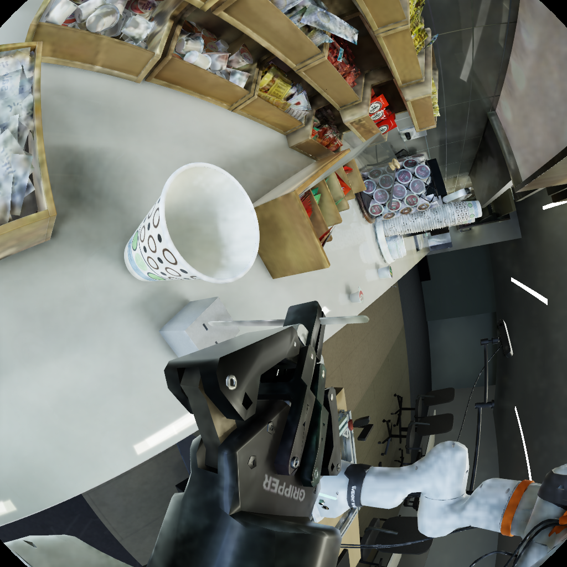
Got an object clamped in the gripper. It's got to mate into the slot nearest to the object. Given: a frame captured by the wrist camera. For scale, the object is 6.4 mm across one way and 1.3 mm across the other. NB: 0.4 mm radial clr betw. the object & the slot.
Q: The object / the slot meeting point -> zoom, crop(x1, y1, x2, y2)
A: crop(160, 260, 260, 360)
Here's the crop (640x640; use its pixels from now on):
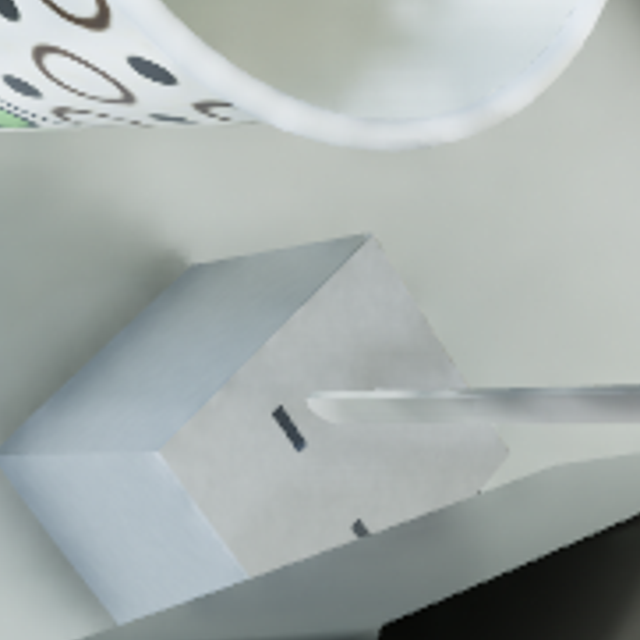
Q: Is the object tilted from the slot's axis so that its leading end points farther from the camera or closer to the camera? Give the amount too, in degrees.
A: closer, 1°
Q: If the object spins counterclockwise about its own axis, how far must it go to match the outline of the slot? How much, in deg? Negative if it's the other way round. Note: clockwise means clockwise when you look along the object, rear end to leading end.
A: -16
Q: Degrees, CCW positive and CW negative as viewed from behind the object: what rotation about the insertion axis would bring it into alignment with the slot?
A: -16°
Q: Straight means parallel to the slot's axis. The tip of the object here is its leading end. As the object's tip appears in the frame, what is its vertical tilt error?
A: Tip tilted up
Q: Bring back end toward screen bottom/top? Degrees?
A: Toward screen top, 2°
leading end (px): [314, 408]
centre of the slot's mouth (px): [289, 429]
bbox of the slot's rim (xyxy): [271, 403, 307, 454]
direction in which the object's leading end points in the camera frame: [-0.81, 0.11, 0.57]
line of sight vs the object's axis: 38°
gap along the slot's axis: 5.9 mm
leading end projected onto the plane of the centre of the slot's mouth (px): [289, 409]
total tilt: 2°
